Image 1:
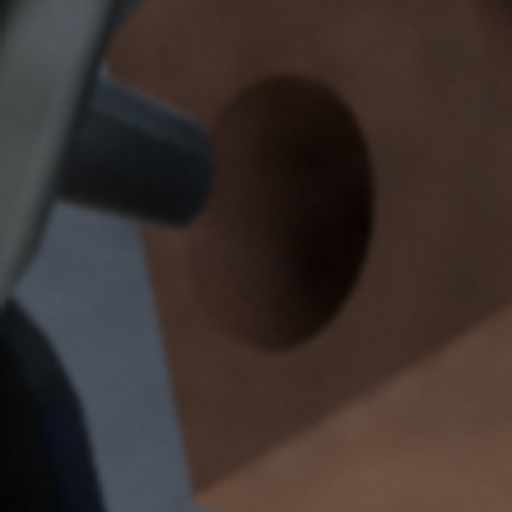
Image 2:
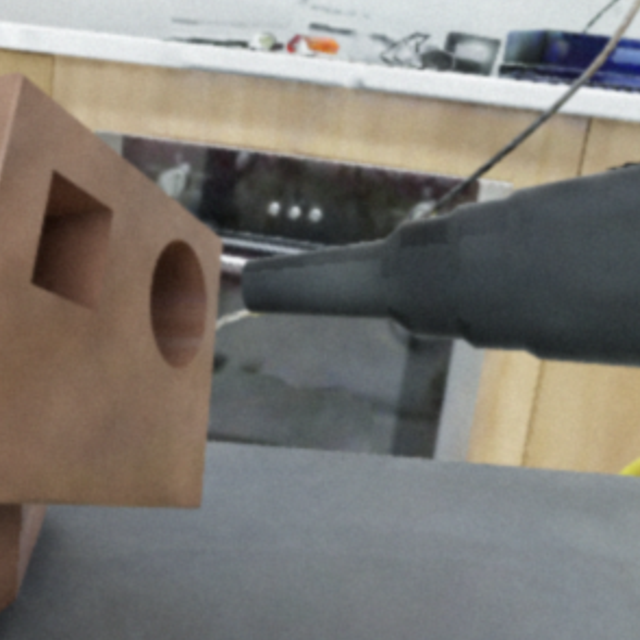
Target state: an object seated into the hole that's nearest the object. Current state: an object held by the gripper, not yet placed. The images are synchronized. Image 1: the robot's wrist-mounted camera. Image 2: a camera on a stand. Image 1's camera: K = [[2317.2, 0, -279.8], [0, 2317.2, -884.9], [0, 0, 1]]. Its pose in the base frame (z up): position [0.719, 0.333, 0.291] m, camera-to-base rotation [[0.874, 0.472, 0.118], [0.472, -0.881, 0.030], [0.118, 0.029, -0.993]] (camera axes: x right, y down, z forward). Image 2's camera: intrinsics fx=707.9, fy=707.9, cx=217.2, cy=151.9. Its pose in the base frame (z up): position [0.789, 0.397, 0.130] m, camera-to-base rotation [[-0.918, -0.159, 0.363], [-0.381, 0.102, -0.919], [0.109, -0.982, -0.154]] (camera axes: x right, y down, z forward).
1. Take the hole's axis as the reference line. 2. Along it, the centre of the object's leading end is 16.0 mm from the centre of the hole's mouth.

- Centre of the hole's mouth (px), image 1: [275, 208]
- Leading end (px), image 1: [176, 171]
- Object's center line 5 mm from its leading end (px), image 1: [136, 158]
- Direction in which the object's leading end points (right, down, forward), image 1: [0.81, 0.43, 0.39]
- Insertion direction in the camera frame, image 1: [0.81, 0.45, 0.37]
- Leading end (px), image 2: [250, 286]
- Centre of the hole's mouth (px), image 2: [180, 302]
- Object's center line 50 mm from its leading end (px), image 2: [534, 270]
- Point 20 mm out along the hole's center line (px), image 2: [274, 301]
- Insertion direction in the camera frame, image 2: [-0.91, 0.10, 0.39]
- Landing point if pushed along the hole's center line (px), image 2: [176, 288]
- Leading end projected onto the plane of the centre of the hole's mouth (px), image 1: [299, 218]
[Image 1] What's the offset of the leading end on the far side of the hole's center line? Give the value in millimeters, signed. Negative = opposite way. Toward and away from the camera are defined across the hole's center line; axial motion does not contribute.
-3.4
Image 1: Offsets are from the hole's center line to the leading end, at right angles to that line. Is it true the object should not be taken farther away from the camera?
No
